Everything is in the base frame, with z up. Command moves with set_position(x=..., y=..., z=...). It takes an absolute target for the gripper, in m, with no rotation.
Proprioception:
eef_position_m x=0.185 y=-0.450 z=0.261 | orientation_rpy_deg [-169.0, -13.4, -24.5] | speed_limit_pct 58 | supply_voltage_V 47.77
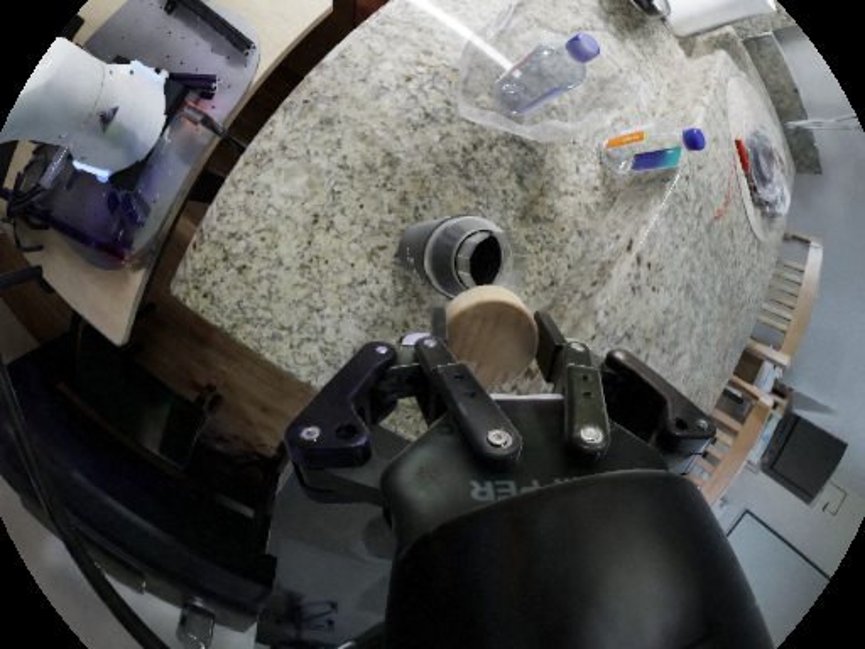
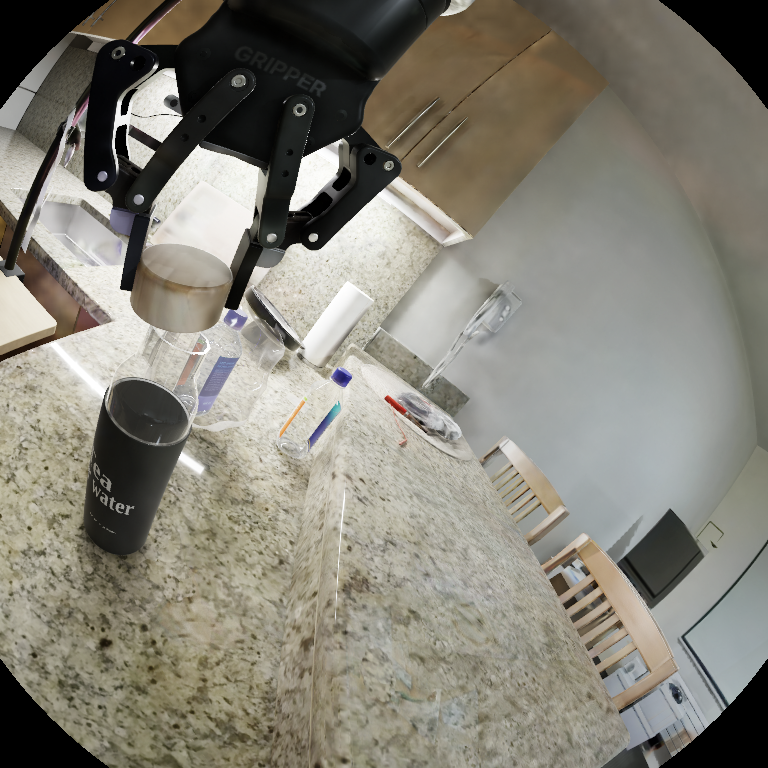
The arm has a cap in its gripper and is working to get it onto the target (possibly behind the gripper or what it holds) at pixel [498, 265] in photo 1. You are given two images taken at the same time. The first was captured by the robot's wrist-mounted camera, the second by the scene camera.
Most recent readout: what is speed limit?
58%

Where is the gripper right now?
x=0.185 y=-0.450 z=0.261
